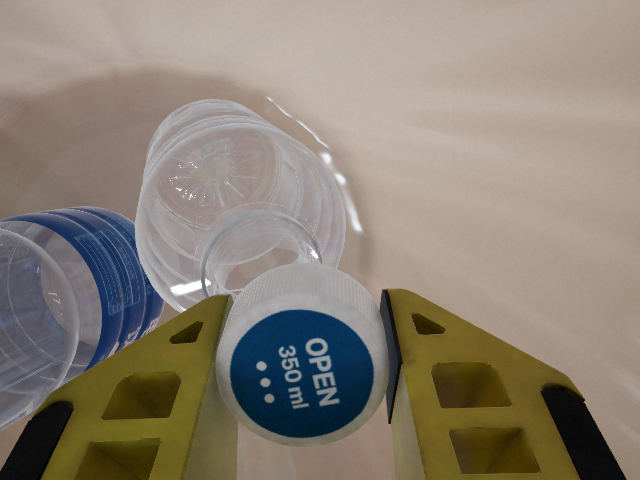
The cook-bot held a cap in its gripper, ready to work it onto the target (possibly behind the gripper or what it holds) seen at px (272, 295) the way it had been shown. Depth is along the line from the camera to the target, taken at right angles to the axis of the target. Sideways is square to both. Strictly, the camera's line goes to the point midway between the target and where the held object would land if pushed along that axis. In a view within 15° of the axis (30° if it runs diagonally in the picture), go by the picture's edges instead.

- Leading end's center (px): (305, 336)
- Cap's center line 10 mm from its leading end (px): (303, 362)
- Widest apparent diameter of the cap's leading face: 157 px
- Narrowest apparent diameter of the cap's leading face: 142 px
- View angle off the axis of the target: 26°
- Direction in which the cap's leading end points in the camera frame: [0.01, -0.29, 0.96]
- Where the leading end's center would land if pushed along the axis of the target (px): (284, 295)

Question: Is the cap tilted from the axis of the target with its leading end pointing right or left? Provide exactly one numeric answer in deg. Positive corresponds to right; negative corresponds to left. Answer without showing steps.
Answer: +14

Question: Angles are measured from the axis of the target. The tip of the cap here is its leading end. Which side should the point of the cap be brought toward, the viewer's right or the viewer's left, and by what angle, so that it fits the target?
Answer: The viewer's left, 14°

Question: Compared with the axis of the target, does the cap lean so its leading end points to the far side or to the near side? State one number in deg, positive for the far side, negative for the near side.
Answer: +7

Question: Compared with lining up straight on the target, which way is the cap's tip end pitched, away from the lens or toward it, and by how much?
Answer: Away from the lens, 7°

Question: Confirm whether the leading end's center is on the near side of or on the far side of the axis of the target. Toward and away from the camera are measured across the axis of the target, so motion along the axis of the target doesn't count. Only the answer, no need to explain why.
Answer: Far side

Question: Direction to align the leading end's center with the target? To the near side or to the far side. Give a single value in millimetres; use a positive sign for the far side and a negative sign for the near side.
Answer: -1
